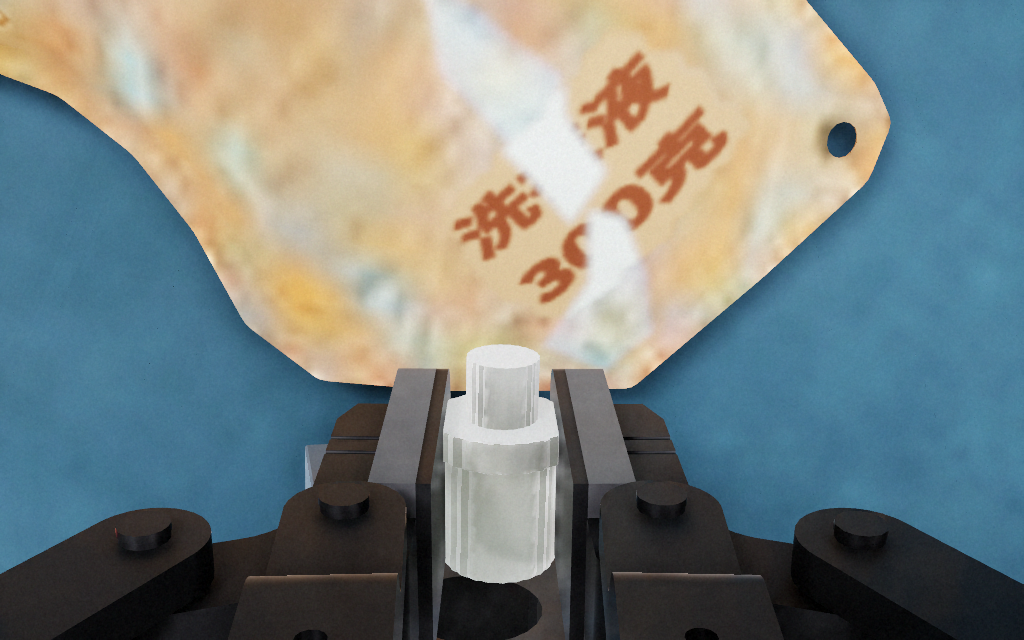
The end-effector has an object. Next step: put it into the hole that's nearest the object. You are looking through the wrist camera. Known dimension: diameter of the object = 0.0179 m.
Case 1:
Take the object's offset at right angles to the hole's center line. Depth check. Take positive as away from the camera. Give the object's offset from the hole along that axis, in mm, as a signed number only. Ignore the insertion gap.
-5.1
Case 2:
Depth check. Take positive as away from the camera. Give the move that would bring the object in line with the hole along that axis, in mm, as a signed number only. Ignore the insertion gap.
+5.1
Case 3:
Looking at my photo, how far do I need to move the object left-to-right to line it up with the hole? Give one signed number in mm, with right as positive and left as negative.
-3.1 mm
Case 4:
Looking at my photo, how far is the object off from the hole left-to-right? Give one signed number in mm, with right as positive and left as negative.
+3.1 mm
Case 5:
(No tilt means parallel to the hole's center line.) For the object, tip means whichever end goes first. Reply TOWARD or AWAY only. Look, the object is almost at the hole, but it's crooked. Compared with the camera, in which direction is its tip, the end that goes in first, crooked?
AWAY
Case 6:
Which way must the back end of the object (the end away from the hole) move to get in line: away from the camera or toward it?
Away from the camera
